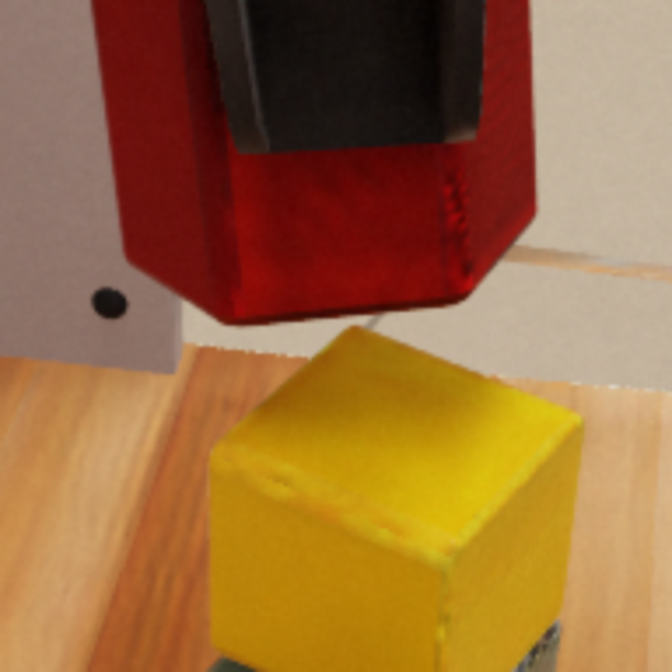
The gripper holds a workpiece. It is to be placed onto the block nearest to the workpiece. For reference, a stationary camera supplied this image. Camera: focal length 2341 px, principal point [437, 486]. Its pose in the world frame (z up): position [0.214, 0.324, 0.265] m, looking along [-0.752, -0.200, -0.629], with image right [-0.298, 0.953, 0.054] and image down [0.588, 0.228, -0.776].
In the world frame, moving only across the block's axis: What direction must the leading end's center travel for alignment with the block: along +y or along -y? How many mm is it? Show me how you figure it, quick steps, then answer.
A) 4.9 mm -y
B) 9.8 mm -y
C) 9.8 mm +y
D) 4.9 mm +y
Move right ≈ 7.7 mm, along [-0.30, 0.95, 0.00]
Move farther from the camera ≈ -8.2 mm, along [-0.95, -0.30, 0.00]
y: 7.7 × 0.95 + -8.2 × -0.3 = 9.8 mm
Answer: C
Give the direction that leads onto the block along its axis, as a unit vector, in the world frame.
[0.00, 0.00, -1.00]
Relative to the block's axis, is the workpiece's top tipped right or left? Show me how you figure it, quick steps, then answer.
Leading end at [332, 244]
10 mm back along its center line: [324, 151]
If it were straight, that would be at [335, 158]
The difference has a component of 10.8 px left
At about 10.12 px/mm, that's 10.8 / 10.12 = 1.1 mm
Its top leans asin(1.1 / 10) = 6° that way, so its leading end points right
Answer: left
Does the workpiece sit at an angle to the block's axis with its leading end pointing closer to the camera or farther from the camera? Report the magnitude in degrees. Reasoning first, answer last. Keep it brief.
Leading end at [332, 244]
10 mm back along its center line: [324, 151]
If it were straight, that would be at [335, 158]
The difference has a component of 8.5 px farther from the camera
At about 5.26 px/mm, that's 8.5 / 5.26 = 1.6 mm
Its top leans asin(1.6 / 10) = 9° that way, so its leading end points closer to the camera
Answer: 9° closer
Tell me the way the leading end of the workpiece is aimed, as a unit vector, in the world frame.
[0.12, 0.15, -0.98]
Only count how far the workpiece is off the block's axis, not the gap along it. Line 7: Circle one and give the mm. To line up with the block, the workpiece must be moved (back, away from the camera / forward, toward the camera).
Forward, toward the camera, 8.2 mm
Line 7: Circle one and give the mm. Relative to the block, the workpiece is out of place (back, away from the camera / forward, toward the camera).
Back, away from the camera, 8.2 mm
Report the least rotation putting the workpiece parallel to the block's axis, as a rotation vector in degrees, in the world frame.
[-9, 7, 0]
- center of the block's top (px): [400, 425]
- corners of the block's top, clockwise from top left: [204, 444], [352, 314], [589, 408], [454, 551]
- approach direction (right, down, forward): [-0.05, 0.78, 0.63]
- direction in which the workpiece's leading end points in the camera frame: [0.05, 0.87, 0.49]
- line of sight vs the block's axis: 52°
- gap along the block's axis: 16.5 mm
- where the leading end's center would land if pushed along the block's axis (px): [328, 375]
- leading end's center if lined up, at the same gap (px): [407, 293]
